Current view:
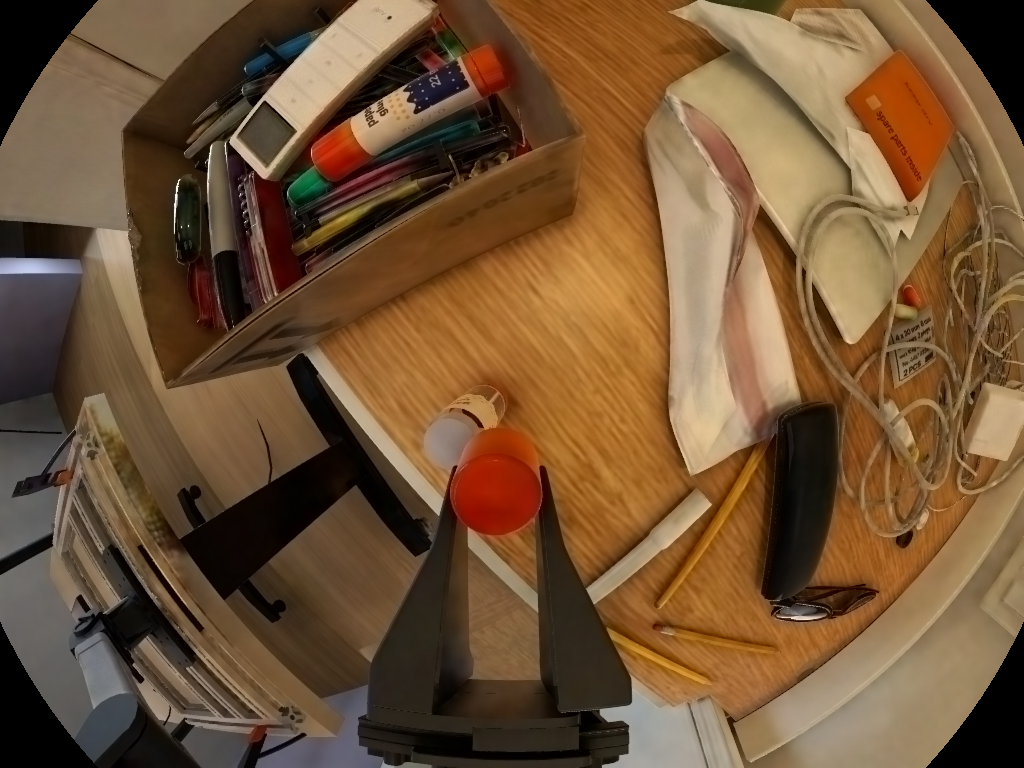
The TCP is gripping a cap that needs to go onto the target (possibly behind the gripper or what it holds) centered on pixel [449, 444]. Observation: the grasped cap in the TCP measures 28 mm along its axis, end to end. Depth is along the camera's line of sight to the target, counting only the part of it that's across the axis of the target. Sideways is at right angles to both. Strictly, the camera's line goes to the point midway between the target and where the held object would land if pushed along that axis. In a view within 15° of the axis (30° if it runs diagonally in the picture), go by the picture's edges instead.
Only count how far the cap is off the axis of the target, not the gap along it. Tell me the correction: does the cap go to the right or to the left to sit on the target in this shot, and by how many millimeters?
To the left, 20 millimeters
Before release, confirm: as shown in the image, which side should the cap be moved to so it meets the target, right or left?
Left
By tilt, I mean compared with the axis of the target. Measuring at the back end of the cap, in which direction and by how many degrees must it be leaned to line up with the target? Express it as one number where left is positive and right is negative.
+5°
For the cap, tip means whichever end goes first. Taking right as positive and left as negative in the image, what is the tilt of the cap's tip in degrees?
-5°
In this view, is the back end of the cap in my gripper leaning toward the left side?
No
